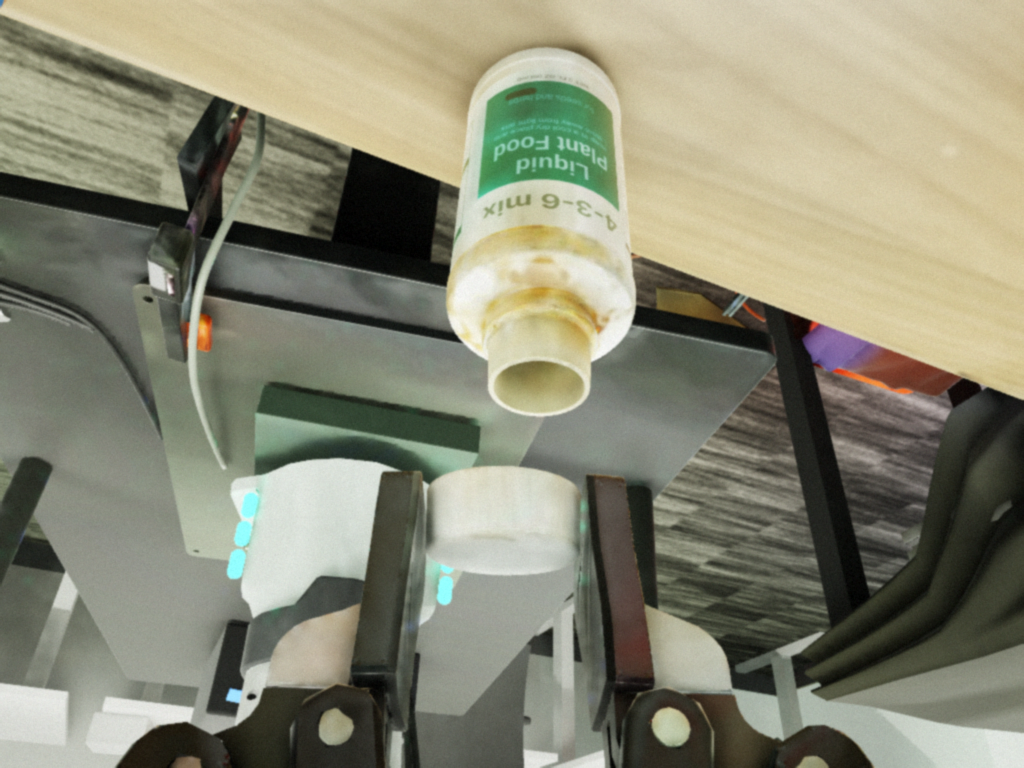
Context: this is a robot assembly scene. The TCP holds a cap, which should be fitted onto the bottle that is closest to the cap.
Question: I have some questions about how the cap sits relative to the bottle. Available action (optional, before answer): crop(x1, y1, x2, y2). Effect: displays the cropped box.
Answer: crop(250, 120, 680, 550)
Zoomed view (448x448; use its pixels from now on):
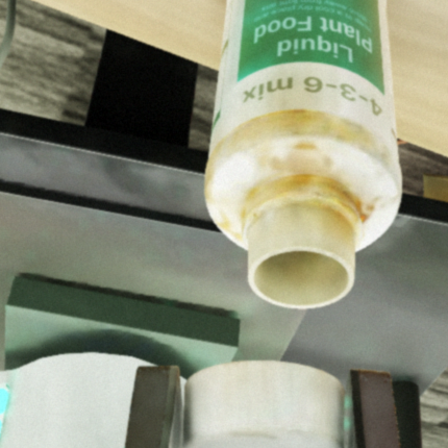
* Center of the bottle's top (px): (301, 280)
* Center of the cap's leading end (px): (264, 388)
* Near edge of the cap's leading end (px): (263, 358)
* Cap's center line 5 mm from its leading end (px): (263, 417)
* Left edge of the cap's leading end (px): (184, 387)
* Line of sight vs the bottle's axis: 54.7°
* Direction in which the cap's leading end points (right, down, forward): [0.02, -0.88, 0.47]
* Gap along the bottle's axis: 29 mm
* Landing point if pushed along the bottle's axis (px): (269, 250)
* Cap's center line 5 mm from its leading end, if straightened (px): (263, 415)
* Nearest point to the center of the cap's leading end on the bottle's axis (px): (299, 414)
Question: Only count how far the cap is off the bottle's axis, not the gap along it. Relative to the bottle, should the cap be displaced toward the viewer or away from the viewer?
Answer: Away from the viewer
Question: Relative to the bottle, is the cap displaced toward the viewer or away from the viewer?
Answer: Toward the viewer
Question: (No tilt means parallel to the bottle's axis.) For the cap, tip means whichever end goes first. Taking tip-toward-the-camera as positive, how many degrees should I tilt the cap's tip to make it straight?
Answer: -7.5 degrees
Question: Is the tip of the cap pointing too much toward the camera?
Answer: Yes
